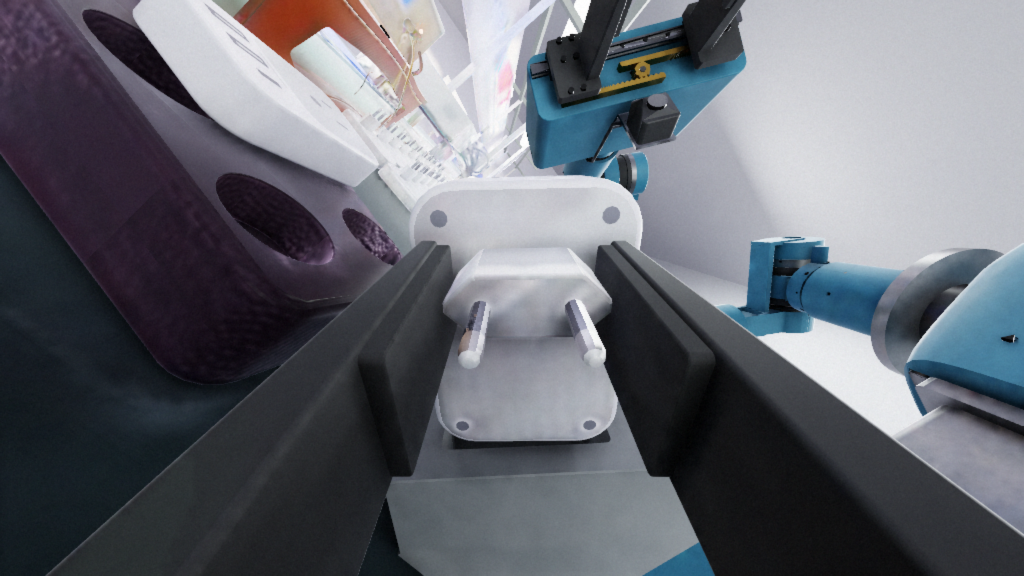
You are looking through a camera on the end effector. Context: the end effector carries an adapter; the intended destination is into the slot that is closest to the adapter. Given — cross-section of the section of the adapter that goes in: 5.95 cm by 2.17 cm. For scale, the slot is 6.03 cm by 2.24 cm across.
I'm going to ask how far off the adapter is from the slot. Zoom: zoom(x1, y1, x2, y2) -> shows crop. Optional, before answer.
zoom(270, 76, 770, 576)
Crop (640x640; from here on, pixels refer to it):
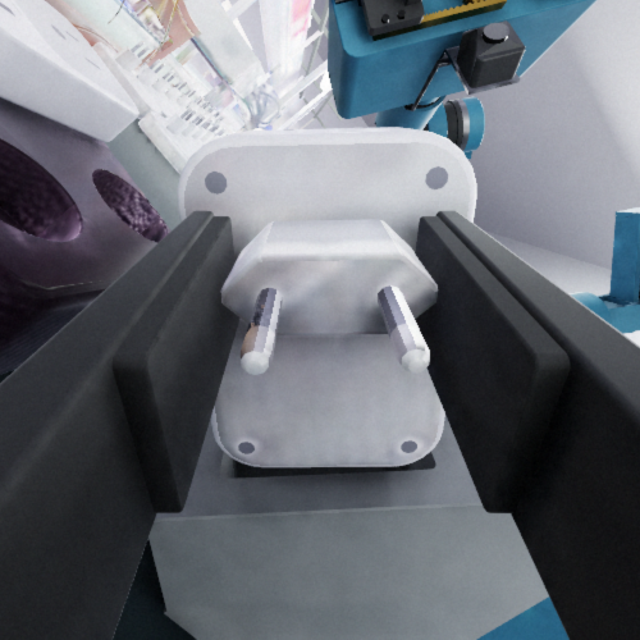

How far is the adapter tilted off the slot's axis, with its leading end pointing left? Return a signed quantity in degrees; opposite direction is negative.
-1.4

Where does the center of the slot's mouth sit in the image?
(326,441)

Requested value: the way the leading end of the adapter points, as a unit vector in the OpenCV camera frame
[0.02, 0.92, 0.38]

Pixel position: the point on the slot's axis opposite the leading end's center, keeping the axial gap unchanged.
(326,434)

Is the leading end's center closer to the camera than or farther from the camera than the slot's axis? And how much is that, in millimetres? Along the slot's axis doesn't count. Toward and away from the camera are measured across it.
2 mm closer

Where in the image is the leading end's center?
(326,439)

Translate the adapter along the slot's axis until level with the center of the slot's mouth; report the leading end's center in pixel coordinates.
(326,446)

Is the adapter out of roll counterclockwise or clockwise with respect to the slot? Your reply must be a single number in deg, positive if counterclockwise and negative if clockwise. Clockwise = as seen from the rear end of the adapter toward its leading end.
-3.7

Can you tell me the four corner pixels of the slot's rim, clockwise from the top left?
(229,417), (413,410), (438,469), (218,479)
